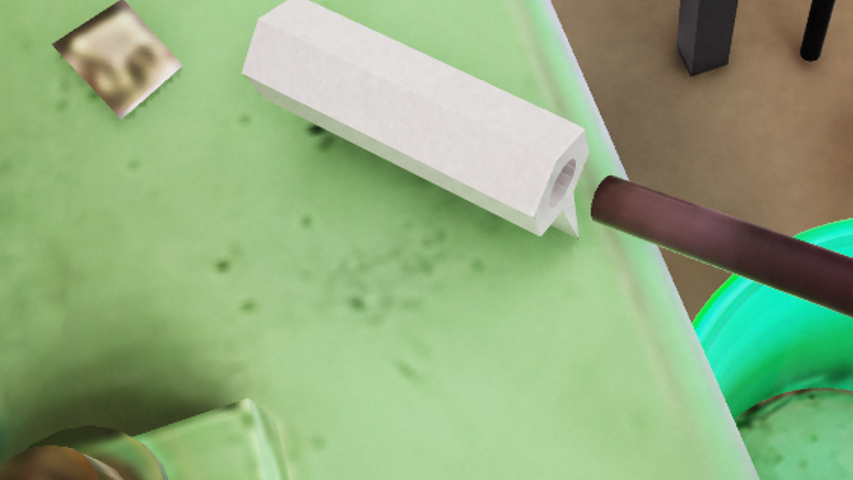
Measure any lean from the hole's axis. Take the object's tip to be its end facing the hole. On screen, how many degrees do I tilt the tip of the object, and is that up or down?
5°, up
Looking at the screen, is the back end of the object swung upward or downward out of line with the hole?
upward
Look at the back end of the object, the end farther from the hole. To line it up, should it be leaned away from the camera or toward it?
Away
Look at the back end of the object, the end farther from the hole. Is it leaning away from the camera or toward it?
Toward it
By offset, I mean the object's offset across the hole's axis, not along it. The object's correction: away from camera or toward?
Away from the camera.
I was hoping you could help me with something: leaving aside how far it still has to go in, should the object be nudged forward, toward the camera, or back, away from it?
back
